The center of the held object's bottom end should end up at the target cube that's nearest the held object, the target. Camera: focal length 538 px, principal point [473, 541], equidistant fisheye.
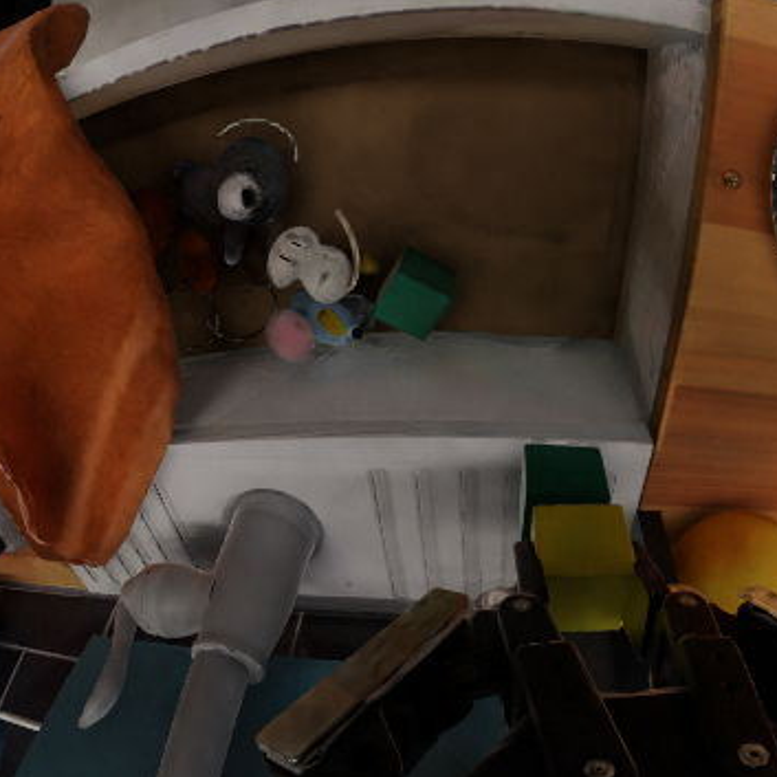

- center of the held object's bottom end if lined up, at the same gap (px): [566, 548]
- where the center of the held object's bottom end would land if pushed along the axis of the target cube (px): [571, 512]

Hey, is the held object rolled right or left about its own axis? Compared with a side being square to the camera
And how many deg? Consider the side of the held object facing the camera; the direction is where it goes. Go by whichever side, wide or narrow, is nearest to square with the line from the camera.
12° right
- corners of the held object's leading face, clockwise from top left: [532, 502], [623, 502], [609, 562], [528, 564]

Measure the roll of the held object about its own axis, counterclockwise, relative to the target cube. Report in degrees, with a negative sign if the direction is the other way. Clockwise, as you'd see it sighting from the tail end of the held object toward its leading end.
3
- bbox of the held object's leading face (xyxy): [528, 502, 623, 564]

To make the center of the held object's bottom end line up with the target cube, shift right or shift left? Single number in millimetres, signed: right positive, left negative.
-2.8

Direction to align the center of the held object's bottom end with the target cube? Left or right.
left
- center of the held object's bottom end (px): [573, 534]

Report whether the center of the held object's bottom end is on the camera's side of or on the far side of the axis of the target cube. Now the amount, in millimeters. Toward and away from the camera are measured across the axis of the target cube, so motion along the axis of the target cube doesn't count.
6.5 mm to the camera's side

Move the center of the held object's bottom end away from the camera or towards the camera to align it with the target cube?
away
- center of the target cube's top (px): [564, 526]
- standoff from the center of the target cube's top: 10.8 mm
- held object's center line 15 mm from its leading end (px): [579, 569]
